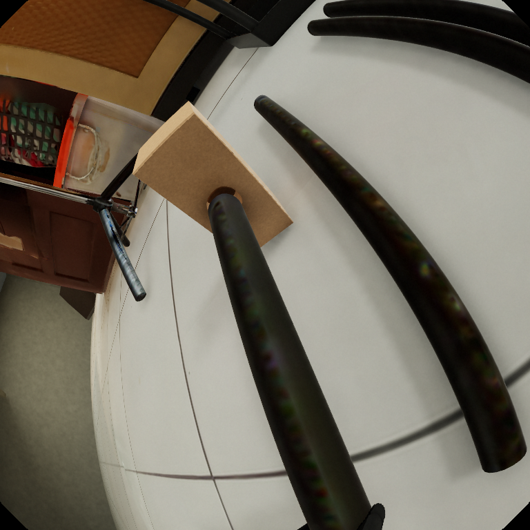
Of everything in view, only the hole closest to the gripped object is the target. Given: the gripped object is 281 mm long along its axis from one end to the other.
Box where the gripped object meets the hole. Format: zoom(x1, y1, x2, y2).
zoom(170, 160, 300, 290)
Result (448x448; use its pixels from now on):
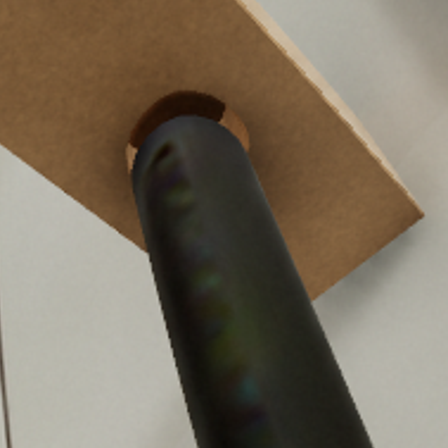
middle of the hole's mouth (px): (185, 148)
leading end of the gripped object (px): (187, 168)
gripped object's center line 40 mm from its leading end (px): (253, 363)
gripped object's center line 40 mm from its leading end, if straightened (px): (262, 360)
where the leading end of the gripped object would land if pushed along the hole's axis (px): (185, 164)
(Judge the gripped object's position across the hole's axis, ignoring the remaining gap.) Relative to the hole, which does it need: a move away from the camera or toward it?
toward
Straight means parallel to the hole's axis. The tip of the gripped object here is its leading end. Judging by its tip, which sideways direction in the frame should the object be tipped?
Left
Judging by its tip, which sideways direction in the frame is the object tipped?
Right
